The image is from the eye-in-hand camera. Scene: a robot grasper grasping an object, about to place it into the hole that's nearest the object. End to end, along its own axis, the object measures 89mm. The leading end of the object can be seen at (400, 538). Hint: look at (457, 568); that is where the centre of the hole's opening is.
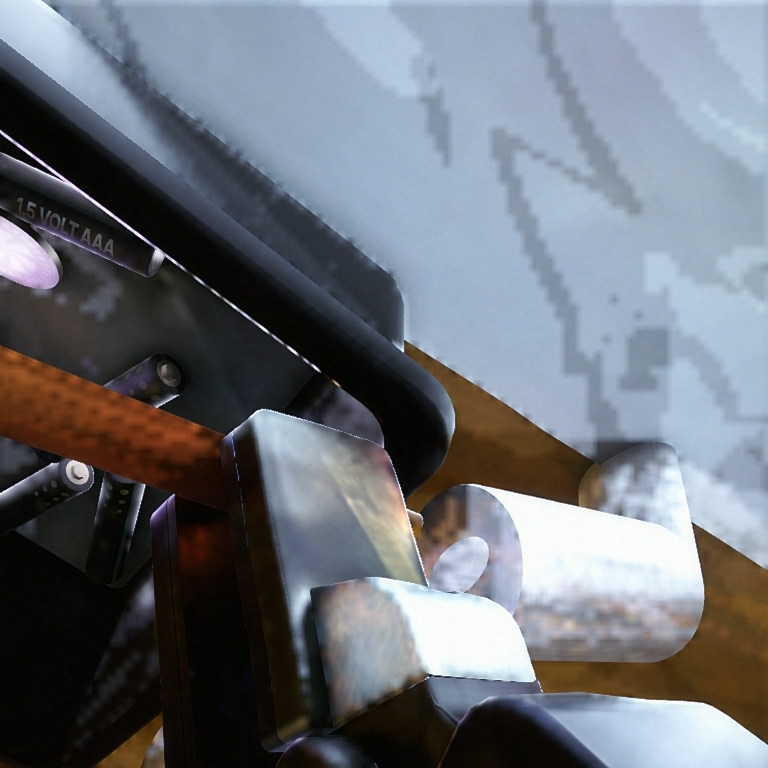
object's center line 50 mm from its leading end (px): (75, 419)
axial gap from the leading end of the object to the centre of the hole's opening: 10.7 mm
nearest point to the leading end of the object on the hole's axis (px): (406, 562)
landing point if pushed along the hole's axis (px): (450, 546)
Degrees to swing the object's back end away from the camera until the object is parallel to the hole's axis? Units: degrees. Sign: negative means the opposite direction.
-2.0
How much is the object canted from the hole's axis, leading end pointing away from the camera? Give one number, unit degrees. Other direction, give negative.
-2.0
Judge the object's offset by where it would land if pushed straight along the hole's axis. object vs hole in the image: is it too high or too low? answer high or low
high
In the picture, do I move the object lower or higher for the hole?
Move it lower in the picture.
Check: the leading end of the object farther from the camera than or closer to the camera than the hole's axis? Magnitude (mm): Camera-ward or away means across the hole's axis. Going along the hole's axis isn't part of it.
farther, 2.0 mm
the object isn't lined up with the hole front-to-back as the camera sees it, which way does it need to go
forward, toward the camera
